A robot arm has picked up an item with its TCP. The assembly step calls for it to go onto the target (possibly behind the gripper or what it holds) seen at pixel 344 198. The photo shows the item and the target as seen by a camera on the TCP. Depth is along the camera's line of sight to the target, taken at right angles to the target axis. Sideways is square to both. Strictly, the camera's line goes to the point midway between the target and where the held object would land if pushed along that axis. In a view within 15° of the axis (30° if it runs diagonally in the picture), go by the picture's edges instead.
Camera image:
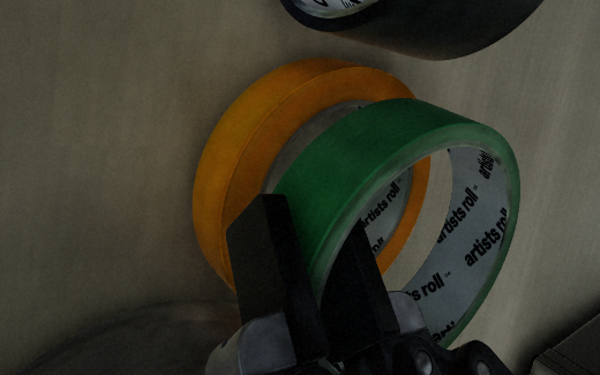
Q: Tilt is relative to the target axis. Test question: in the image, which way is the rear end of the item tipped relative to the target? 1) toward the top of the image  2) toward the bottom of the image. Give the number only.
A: 2

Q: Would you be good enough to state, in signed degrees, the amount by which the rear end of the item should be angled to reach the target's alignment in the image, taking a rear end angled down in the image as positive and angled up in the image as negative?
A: -5°

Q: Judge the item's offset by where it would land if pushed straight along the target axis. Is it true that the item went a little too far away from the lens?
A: No

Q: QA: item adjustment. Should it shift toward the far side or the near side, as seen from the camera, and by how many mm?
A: Far side, 11.7 mm

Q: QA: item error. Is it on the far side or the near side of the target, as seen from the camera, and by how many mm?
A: Near side, 11.7 mm
